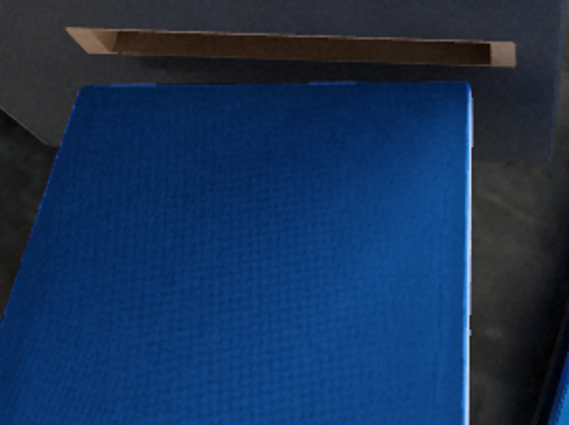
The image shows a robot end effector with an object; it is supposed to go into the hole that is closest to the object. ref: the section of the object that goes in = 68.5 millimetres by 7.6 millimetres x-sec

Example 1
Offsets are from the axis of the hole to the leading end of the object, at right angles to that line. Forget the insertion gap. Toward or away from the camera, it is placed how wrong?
Too far away from the camera
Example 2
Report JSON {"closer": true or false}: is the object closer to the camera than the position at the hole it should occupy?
{"closer": false}
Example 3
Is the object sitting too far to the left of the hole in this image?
Yes
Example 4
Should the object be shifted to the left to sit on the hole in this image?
No
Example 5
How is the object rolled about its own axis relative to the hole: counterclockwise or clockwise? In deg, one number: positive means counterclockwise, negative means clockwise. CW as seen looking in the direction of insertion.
+0.7
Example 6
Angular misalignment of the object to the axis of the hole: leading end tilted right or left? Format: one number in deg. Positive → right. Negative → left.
-1.2
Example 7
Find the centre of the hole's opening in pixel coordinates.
[295, 47]
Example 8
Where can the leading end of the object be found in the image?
[282, 87]
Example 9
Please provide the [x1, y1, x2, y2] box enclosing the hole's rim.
[90, 29, 491, 65]
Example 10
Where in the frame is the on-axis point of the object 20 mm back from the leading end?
[262, 199]
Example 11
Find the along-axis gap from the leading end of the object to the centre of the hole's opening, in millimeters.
6.2
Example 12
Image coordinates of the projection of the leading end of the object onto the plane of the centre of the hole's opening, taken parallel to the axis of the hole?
[288, 55]
